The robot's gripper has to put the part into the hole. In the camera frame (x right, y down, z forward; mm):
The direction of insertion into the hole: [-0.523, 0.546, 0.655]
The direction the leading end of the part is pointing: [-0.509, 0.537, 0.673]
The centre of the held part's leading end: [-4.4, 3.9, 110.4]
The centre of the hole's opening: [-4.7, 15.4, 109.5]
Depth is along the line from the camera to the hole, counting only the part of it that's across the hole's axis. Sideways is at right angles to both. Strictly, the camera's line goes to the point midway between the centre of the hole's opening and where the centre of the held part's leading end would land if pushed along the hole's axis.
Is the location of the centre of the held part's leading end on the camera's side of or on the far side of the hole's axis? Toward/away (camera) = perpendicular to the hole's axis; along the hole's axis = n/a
Far side

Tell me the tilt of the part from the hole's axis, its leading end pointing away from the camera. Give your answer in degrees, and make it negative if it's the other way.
1

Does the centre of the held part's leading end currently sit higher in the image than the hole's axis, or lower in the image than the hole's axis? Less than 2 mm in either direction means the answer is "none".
Higher
